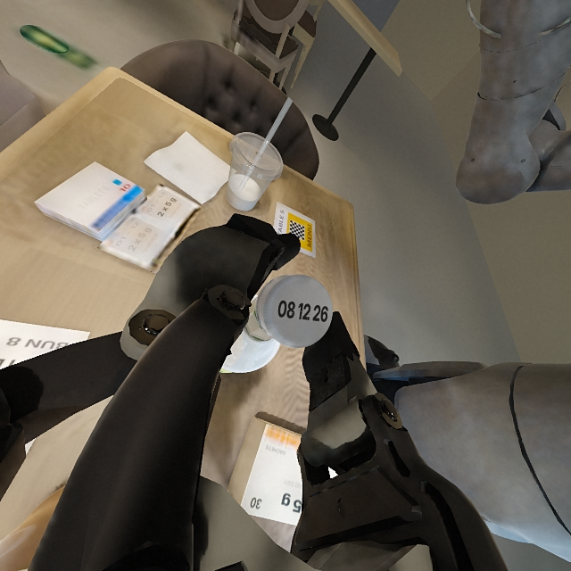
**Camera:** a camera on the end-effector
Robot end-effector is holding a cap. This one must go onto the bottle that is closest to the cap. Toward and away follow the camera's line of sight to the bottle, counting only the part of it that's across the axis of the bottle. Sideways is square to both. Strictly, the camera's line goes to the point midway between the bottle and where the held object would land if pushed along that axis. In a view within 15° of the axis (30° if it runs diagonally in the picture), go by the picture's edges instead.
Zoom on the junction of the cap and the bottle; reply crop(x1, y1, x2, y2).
crop(200, 260, 320, 380)
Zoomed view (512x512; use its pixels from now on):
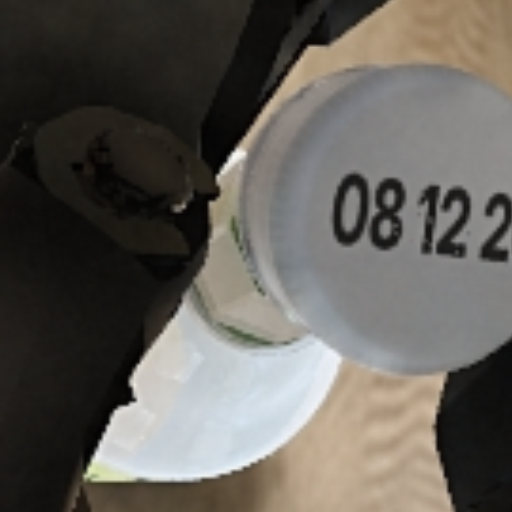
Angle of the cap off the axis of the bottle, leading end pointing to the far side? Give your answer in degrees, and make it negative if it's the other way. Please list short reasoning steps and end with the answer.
Leading end at (369, 201)
20 mm back along its center line: (428, 217)
If it were straight, that would be at (462, 149)
The difference has a component of 53.9 px to the near side
At about 8.12 px/mm, that's 53.9 / 8.12 = 6.6 mm
Its rear end leans asin(6.6 / 20) = 19° that way, so its leading end points to the far side
Answer: 19
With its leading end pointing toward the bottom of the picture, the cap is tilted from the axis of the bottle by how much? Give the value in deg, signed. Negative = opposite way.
-12
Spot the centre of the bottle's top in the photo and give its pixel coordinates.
(314, 227)
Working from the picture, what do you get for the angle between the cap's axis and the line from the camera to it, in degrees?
17°
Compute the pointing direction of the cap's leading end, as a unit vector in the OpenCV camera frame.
[-0.28, 0.03, 0.96]
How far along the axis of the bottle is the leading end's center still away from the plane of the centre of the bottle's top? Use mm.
15.4 mm
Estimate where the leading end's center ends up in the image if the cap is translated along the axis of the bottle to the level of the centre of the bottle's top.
(316, 231)
